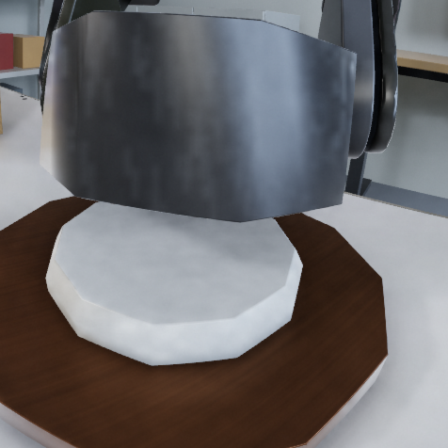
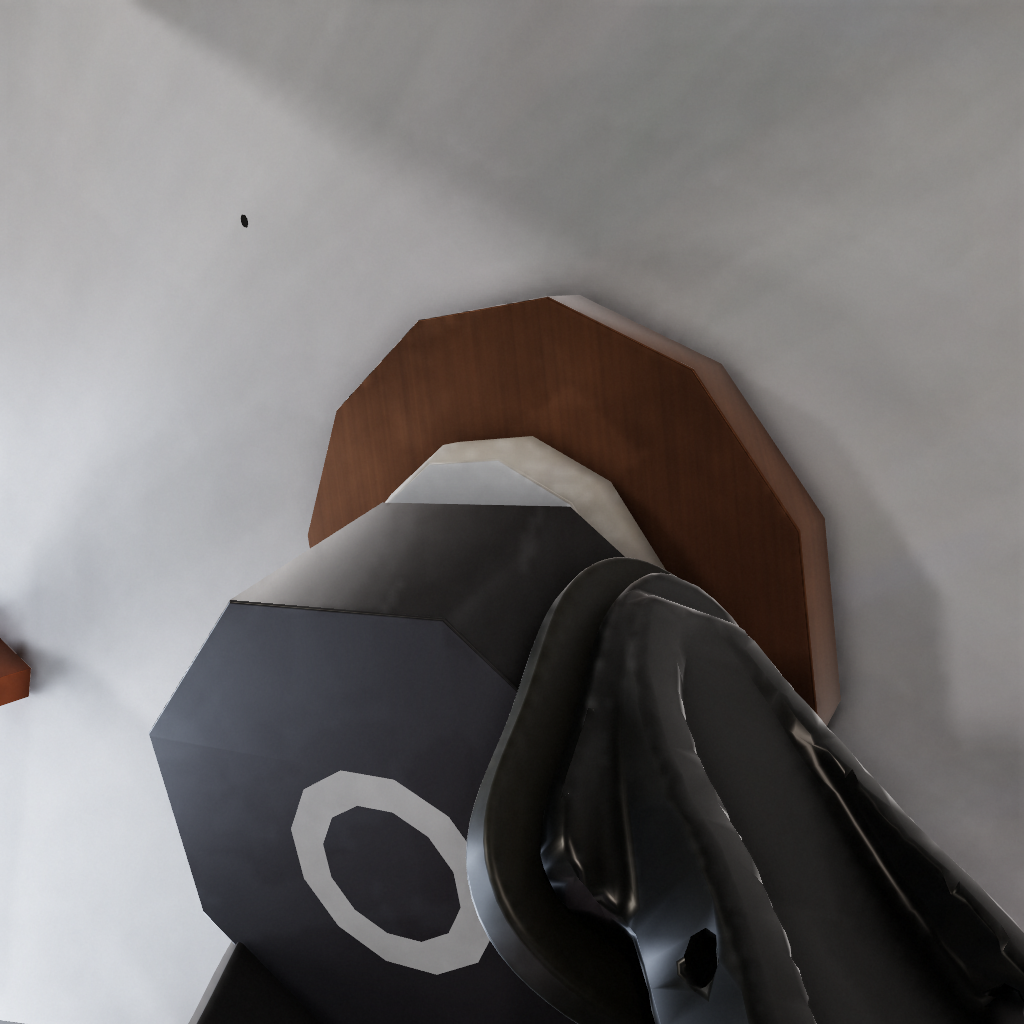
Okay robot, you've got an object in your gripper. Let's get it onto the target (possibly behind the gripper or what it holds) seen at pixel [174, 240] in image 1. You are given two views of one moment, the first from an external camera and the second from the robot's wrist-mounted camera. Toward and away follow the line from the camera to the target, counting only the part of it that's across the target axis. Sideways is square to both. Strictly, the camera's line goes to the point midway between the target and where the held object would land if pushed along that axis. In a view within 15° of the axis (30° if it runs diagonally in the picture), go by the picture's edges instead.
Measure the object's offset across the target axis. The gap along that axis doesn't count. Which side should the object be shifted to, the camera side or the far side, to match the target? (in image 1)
The camera side, 13.5 mm.
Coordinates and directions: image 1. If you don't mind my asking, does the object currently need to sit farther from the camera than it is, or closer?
closer
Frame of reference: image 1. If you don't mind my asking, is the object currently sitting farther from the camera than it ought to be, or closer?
farther
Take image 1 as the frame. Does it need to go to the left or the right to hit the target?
left
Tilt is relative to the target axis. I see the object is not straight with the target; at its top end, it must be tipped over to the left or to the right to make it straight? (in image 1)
It must be tipped to the left.
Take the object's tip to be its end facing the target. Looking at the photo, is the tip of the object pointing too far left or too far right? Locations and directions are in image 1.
It's pointing too far left.
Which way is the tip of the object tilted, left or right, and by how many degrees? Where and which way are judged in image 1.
Left, 2.9 degrees
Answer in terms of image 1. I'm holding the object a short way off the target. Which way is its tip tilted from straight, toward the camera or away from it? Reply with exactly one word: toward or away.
toward
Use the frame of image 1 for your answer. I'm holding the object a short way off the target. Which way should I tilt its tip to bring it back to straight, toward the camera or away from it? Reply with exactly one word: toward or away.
away
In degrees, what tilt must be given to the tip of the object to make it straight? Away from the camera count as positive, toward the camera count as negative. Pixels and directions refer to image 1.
+13.4°
